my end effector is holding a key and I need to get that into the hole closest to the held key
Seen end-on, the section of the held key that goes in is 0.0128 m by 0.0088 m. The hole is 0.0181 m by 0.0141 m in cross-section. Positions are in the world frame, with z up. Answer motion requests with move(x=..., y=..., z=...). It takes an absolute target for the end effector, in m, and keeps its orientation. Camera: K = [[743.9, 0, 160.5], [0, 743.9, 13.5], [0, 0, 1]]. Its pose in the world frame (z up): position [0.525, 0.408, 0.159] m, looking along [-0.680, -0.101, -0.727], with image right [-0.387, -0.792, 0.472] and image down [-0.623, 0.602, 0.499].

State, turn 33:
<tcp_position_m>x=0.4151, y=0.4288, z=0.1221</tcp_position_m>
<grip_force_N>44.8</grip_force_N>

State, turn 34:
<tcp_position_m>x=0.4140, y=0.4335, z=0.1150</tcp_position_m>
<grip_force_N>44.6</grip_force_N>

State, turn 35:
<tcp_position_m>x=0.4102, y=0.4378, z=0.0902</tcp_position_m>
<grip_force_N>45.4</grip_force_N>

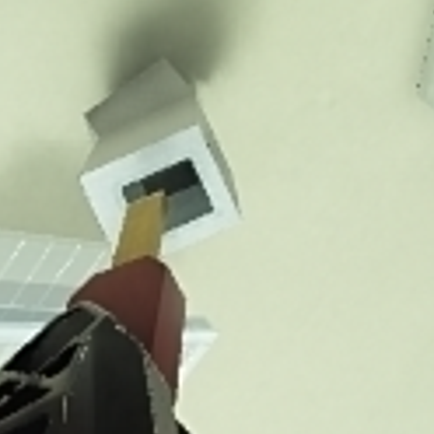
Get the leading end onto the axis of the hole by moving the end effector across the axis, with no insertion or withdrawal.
move(x=0.4069, y=0.4364, z=0.0935)
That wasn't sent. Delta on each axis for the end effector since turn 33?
x=-0.0049, y=0.0090, z=-0.0319
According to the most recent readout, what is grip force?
45.4 N
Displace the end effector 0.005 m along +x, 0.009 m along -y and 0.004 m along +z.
move(x=0.4152, y=0.4288, z=0.0942)
